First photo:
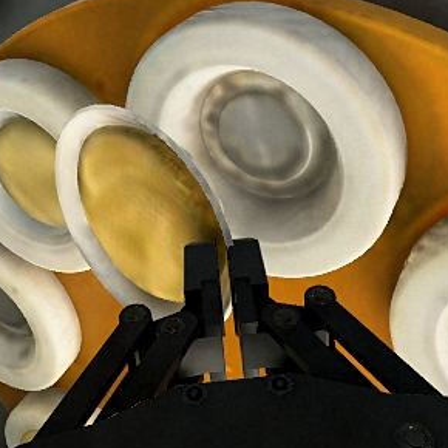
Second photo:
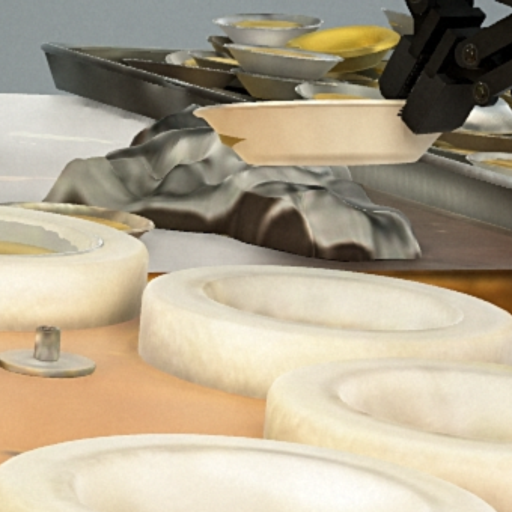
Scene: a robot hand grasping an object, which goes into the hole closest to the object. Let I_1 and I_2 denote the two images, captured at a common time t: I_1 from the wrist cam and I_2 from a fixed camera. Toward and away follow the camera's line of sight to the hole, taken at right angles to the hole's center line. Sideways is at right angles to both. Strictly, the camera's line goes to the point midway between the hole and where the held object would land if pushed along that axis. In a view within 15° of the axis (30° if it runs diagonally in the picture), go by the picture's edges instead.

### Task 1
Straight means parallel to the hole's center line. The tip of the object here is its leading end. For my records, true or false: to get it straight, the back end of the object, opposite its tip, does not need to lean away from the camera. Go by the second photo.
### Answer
True

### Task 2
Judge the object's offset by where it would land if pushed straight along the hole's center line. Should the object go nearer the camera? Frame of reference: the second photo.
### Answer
Yes

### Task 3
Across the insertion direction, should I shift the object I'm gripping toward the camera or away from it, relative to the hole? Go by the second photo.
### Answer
I should shift it toward the camera.

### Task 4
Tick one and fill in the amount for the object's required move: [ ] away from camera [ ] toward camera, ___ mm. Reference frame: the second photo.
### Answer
Toward camera, 8.5 mm

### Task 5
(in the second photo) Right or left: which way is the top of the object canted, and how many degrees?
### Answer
Left, 7.0 degrees

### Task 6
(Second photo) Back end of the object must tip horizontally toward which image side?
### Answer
Right

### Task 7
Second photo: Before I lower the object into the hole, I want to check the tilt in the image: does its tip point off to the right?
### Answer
Yes

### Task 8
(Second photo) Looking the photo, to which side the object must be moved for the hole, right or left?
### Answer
Right

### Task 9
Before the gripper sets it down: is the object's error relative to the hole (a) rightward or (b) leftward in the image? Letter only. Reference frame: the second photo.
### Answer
b
